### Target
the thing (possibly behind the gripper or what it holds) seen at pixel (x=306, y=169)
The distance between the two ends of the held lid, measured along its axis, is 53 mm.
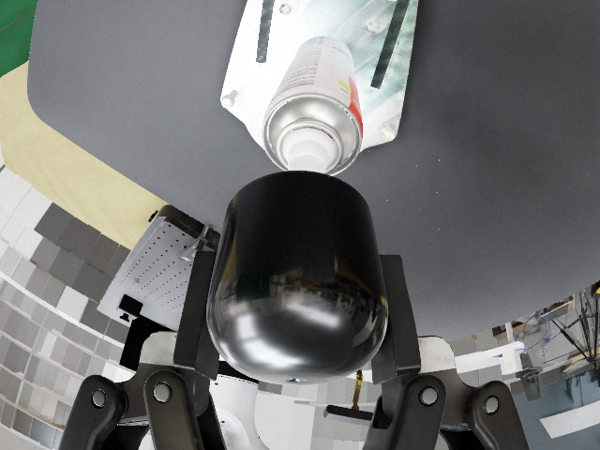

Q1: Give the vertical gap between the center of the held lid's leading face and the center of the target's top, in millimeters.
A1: 31 mm
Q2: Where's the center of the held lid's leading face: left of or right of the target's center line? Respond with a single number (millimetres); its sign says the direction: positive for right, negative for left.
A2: 1
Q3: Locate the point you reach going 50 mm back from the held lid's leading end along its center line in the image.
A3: [296, 370]
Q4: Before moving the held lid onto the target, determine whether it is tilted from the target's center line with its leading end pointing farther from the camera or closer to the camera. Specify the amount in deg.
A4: farther, 2 deg
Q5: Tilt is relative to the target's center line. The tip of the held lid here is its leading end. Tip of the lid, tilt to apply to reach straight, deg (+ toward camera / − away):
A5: 2°
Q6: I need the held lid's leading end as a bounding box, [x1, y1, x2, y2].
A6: [226, 169, 371, 268]
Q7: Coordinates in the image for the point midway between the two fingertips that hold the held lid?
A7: [298, 262]
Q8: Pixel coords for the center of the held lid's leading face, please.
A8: [298, 229]
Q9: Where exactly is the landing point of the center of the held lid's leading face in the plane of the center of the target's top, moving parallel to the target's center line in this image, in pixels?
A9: [307, 173]
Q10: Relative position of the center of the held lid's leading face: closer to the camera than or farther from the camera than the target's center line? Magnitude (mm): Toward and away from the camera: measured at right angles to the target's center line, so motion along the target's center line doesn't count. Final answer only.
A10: farther, 2 mm
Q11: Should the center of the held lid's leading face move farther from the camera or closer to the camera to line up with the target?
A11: closer
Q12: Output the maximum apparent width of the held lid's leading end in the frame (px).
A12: 146 px
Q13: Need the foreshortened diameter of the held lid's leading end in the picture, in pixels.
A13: 99 px
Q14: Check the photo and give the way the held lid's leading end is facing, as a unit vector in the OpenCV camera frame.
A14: [0.01, -0.74, 0.67]
